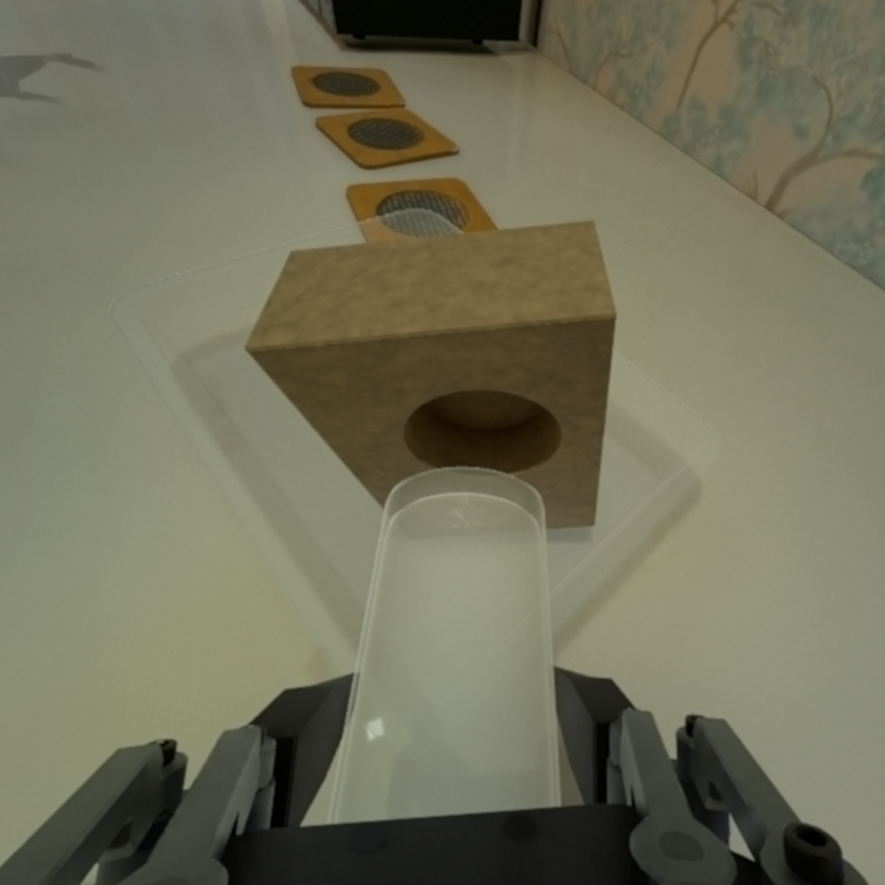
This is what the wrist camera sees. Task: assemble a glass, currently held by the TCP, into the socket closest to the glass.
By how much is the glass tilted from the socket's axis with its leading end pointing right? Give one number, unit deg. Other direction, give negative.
1
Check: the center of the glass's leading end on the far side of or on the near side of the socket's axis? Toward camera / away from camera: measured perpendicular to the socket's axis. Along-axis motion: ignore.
far side
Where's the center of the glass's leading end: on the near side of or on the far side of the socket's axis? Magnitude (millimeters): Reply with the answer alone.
8 mm to the far side
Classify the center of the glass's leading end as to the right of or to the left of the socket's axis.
left
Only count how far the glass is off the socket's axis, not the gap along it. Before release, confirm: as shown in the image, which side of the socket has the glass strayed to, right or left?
Left
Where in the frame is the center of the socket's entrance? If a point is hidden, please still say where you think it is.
[484, 441]
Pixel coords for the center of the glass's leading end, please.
[467, 502]
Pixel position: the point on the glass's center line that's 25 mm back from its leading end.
[463, 563]
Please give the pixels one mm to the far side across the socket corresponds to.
1.3
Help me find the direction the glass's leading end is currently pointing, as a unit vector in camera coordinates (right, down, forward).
[-0.04, -0.81, 0.58]
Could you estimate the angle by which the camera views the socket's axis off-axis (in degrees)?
56
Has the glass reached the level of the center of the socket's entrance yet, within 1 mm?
no
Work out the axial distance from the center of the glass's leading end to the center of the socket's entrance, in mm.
25
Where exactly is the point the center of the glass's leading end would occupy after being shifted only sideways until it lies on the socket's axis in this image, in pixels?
[482, 493]
